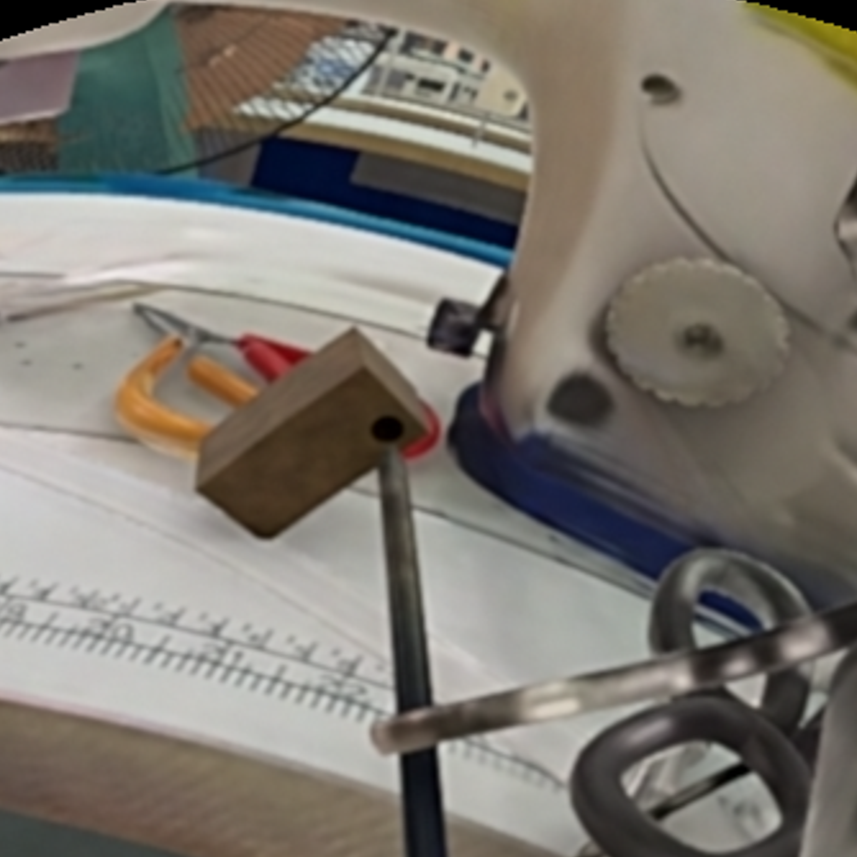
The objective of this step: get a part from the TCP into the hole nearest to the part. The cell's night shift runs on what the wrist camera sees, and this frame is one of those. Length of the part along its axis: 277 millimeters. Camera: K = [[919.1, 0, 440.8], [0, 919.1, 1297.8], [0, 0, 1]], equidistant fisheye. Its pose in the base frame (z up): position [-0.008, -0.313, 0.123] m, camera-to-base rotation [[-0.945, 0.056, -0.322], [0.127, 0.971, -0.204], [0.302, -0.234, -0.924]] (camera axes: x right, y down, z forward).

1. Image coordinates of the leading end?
[390, 446]
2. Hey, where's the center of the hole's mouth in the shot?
[387, 429]
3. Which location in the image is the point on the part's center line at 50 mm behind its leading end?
[397, 563]
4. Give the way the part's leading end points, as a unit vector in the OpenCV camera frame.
[-0.06, -0.99, 0.15]
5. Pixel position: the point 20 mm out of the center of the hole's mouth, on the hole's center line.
[396, 463]
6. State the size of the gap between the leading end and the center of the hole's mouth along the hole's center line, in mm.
3 mm
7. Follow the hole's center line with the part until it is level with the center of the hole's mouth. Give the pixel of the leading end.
[389, 442]
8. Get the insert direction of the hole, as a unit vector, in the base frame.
[0.00, -1.00, 0.00]
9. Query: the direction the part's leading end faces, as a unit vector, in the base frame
[-0.04, -1.00, 0.08]
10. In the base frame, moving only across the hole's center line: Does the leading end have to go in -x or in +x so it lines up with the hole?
+x
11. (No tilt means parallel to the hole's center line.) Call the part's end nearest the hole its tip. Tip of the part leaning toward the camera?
Yes
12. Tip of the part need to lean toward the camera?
No
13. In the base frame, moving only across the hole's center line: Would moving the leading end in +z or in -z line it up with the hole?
+z
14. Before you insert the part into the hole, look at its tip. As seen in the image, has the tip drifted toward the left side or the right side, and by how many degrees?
The right side, 4 degrees
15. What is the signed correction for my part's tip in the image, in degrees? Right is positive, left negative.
-4°
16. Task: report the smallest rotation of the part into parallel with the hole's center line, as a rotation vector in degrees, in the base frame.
[4, 0, 3]
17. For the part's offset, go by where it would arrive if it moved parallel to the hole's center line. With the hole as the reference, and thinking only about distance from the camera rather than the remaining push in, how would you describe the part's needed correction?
Closer to the camera
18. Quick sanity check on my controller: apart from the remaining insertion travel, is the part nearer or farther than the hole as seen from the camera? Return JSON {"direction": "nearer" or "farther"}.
{"direction": "farther"}
